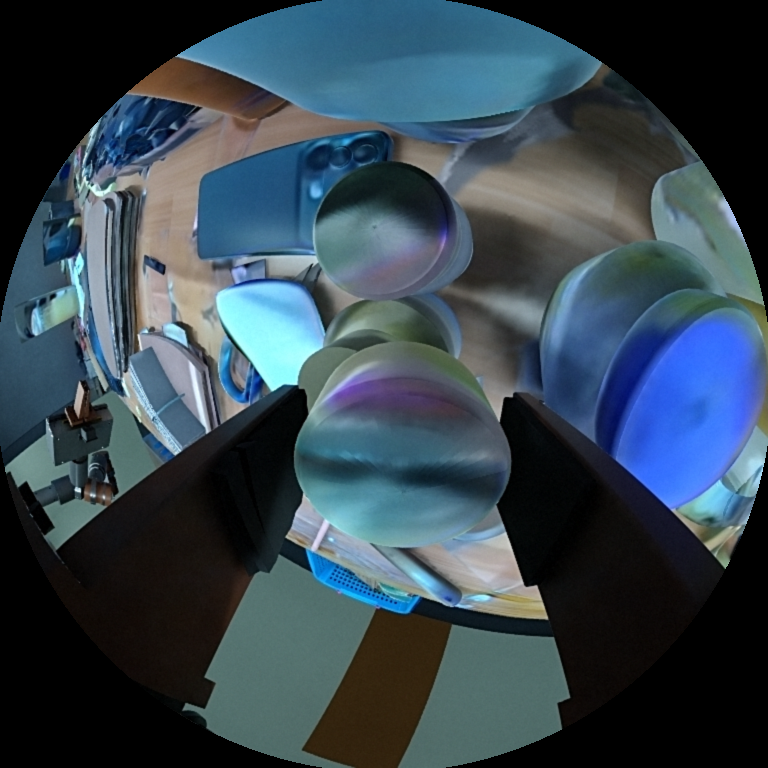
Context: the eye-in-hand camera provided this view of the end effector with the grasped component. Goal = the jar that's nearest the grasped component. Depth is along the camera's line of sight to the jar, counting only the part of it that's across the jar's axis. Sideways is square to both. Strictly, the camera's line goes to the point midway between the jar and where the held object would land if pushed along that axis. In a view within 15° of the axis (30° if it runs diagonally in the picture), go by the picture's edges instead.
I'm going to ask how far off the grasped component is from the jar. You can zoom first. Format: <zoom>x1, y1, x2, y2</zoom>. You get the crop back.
<zoom>240, 190, 600, 550</zoom>
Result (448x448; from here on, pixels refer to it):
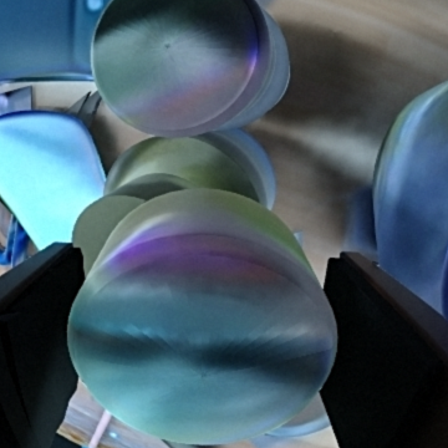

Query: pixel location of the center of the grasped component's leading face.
(203, 298)

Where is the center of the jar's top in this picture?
(133, 266)

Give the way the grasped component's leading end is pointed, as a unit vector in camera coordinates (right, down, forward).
[0.08, -0.41, 0.91]

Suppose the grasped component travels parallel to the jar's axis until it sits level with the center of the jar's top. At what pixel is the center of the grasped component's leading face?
(211, 280)

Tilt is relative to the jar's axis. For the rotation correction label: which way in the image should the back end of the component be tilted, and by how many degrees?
Left, 12°

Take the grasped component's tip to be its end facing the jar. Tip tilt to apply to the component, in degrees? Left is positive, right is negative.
-12°

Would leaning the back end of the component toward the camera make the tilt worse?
Yes

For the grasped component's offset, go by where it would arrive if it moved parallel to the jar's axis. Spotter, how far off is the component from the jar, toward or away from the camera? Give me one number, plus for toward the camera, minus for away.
+10.4 mm

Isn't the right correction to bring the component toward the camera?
No

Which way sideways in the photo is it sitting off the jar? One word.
right

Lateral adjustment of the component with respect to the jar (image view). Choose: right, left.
Left
